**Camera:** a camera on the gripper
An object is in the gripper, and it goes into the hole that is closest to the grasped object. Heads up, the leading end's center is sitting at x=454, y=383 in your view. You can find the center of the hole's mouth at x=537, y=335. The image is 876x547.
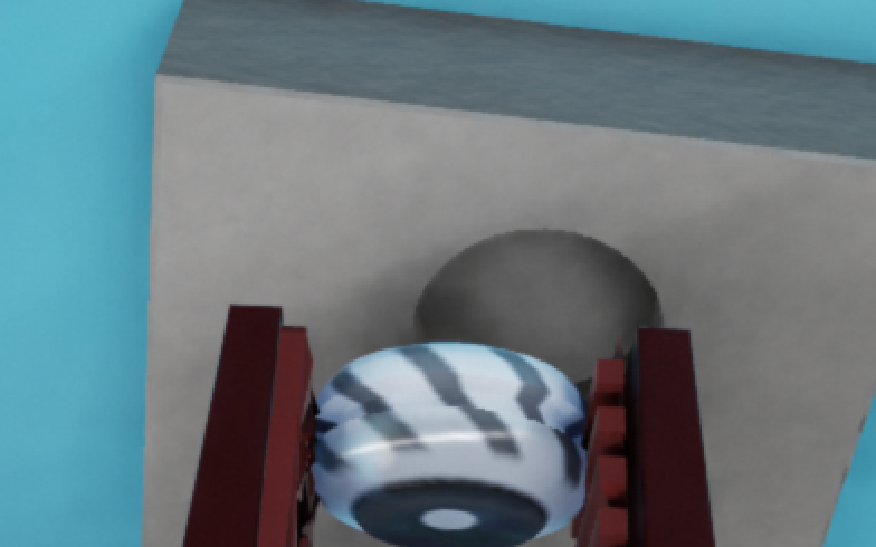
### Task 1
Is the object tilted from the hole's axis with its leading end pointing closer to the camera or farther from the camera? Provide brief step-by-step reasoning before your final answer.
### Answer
Leading end at x=454, y=383
10 mm back along its center line: x=449, y=496
If it were straight, that would be at x=452, y=461
The difference has a component of 43.9 px farther from the camera
At about 9.81 px/mm, that's 43.9 / 9.81 = 4.5 mm
Its tail end leans asin(4.5 / 10) = 27° that way, so its leading end points closer to the camera
Final answer: closer
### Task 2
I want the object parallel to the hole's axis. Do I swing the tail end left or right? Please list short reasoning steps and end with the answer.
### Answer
Leading end at x=454, y=383
10 mm back along its center line: x=449, y=496
If it were straight, that would be at x=452, y=461
The difference has a component of 4.4 px left
At about 12.82 px/mm, that's 4.4 / 12.82 = 0.3 mm
Its tail end leans asin(0.3 / 10) = 2° that way, so its leading end points right
Final answer: right
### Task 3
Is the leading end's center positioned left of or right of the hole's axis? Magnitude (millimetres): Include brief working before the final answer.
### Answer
Leading end at x=454, y=383, hole at x=537, y=335
Gap along the axis ≈ 18.9 mm
Pushed straight in, it lands at x=456, y=258
Its miss has a component of 79.5 px left
Scale that way ≈ 10.73 px/mm
Offset = 79.5 / 10.73 = 7.4 mm
Final answer: 7.4 mm left
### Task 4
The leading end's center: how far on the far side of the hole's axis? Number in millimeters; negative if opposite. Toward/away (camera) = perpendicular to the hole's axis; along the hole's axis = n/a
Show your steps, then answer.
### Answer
Leading end at x=454, y=383, hole at x=537, y=335
Gap along the axis ≈ 18.9 mm
Pushed straight in, it lands at x=456, y=258
Its miss has a component of 78.4 px closer to the camera
Scale that way ≈ 8.86 px/mm
Offset = 78.4 / 8.86 = 8.8 mm
Final answer: -8.8
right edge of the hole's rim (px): x=664, y=334
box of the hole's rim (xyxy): [411, 228, 664, 434]
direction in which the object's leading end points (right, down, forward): [0.04, -0.86, 0.50]
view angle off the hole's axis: 36°
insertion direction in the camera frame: [0.03, -0.55, 0.84]
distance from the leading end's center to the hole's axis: 11.5 mm
